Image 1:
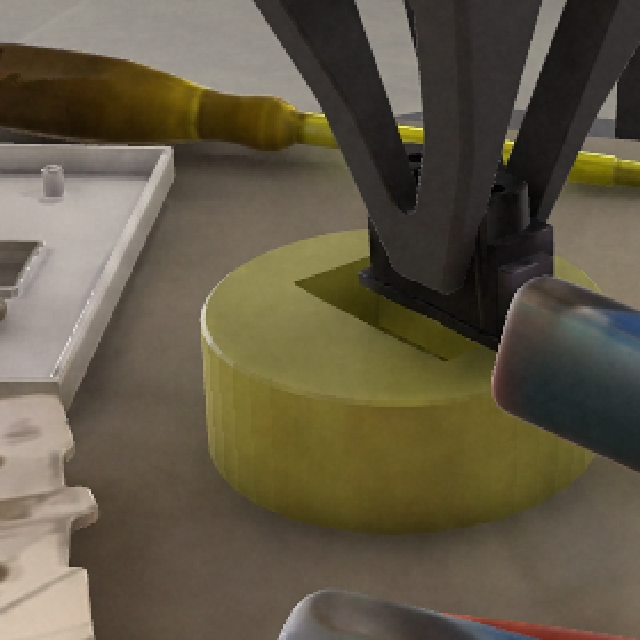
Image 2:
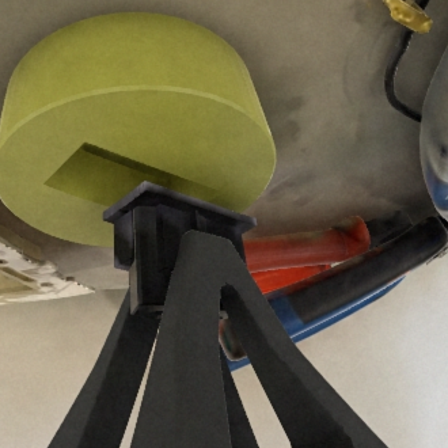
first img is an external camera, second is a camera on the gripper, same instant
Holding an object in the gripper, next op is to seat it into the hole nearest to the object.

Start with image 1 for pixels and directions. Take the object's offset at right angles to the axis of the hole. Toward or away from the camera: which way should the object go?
Away from the camera

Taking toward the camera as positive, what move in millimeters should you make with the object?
-10.0 mm

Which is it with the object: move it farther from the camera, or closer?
Move it farther from the camera, 10.0 mm.

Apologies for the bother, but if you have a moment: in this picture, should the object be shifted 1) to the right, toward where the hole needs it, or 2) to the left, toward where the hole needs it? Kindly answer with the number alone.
2
